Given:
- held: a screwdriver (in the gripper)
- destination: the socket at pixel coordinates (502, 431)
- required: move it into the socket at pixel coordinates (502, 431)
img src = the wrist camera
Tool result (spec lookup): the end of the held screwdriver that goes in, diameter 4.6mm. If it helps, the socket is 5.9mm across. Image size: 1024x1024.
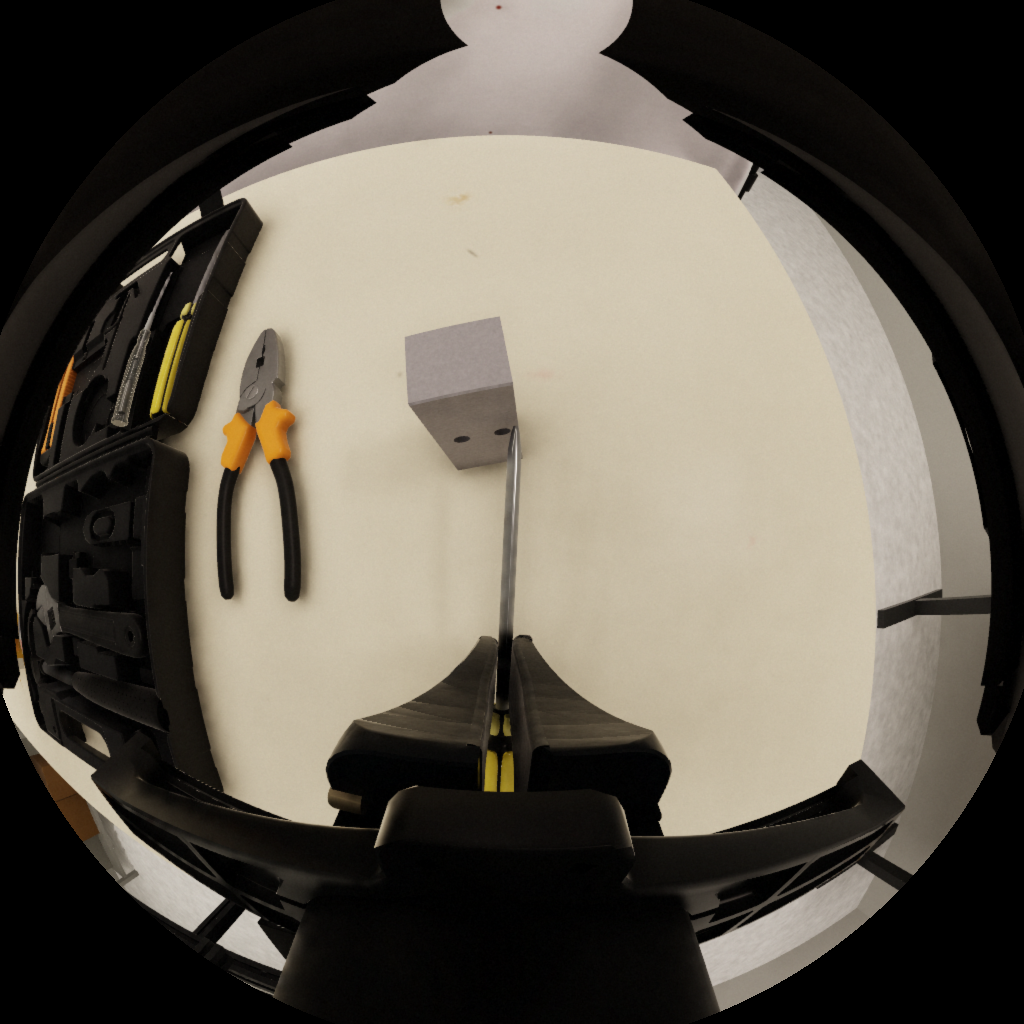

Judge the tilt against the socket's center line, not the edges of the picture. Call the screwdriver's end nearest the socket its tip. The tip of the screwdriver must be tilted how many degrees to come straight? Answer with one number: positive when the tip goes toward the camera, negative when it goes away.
-6°
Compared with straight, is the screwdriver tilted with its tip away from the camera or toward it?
It's tilted with its tip toward the camera.
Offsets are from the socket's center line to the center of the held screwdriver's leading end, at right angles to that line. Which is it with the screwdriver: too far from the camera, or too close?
Too close to the camera, 9 mm.
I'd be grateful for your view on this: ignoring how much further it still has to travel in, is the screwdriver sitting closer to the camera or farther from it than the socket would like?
closer
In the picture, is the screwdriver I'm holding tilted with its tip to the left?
No
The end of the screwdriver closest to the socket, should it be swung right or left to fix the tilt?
It should be swung left.
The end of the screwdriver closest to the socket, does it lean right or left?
It leans right.
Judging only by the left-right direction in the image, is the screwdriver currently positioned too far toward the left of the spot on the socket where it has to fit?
No
